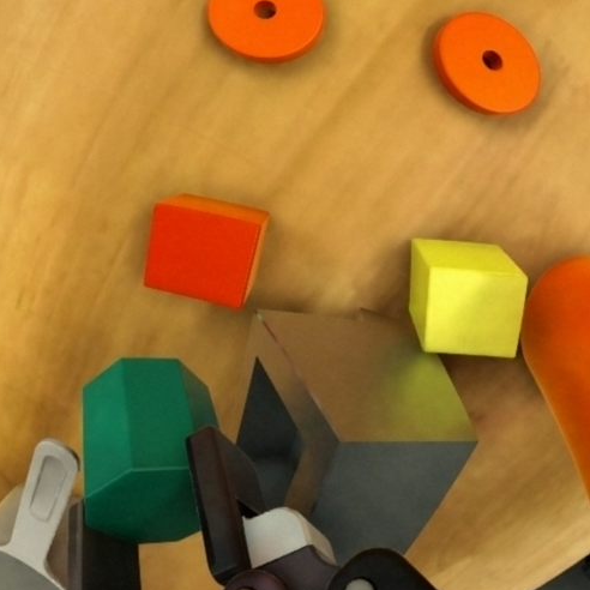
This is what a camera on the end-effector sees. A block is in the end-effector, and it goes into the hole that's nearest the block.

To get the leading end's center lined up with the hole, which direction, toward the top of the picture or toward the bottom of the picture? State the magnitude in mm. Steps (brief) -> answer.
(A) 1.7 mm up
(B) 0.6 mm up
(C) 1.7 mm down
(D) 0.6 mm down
Leading end at [215, 450], hole at [261, 452]
Gap along the axis ≈ 13.1 mm
Pushed straight in, it lands at [258, 450]
Its miss has a component of 2.2 px toward the top of the picture
Scale that way ≈ 3.43 px/mm
Offset = 2.2 / 3.43 = 0.6 mm
Answer: D

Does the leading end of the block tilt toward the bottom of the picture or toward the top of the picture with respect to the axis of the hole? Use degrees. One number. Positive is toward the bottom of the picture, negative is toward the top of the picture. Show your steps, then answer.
Leading end at [215, 450]
30 mm back along its center line: [109, 453]
If it were straight, that would be at [109, 451]
The difference has a component of 2.3 px toward the bottom of the picture
At about 3.66 px/mm, that's 2.3 / 3.66 = 0.6 mm
Its back end leans asin(0.6 / 30) = 1° that way, so its leading end points toward the top of the picture
Answer: -1

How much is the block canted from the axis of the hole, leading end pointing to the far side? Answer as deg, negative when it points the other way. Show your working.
If it were straight, the block would be seen about 75° from end-on
It's seen about 73° from end-on
Its back end leans 75 - 73 = 2° to the near side, so its leading end points to the far side
Answer: 2

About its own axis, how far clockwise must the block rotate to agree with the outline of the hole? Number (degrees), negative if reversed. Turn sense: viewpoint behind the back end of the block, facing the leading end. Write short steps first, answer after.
Across its leading end, its midline runs from [203, 403] to [230, 507]
Matched to the hole, that would run from [201, 412] to [233, 499]
So it's rolled about 11° clockwise
Answer: -11

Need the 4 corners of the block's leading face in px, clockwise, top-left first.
[209, 381], [239, 488], [221, 524], [197, 423]

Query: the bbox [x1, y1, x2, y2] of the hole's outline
[232, 354, 305, 553]

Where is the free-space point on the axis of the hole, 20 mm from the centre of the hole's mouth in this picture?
[193, 453]

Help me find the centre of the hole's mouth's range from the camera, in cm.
12.7 cm

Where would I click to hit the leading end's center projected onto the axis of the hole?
[217, 453]
